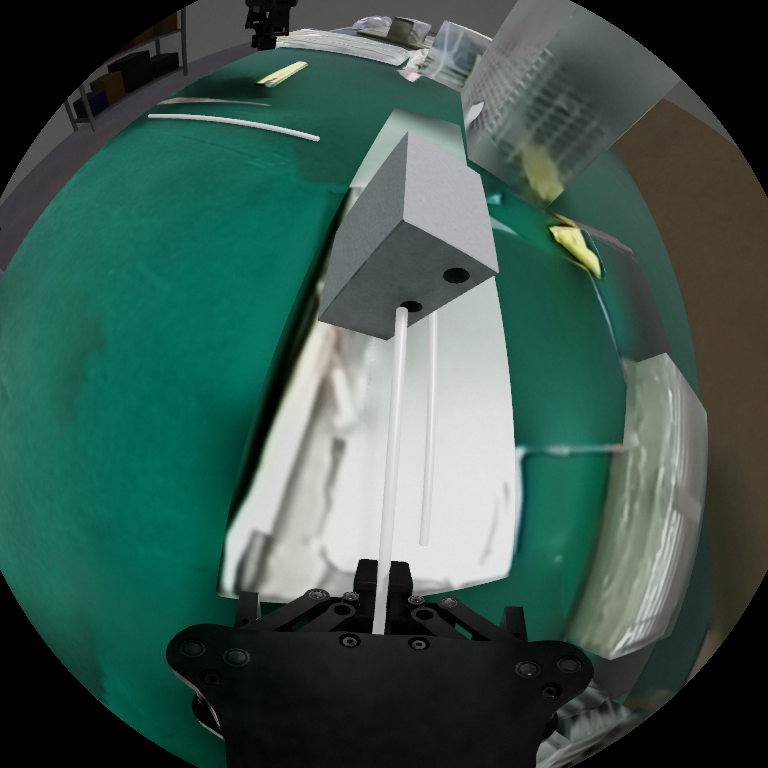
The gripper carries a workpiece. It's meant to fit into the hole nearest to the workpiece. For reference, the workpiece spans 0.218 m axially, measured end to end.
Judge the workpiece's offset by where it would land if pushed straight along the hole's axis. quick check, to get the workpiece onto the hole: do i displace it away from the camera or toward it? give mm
away from the camera, 3 mm
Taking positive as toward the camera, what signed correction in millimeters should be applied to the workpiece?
-3 mm
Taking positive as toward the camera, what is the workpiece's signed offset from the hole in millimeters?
+3 mm
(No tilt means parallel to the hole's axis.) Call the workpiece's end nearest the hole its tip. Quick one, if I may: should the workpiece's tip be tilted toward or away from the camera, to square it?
Away
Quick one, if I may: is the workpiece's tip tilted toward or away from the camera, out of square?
Toward
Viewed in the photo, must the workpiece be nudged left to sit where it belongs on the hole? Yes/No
No
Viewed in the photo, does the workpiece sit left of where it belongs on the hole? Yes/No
Yes
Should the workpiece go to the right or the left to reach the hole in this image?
The right
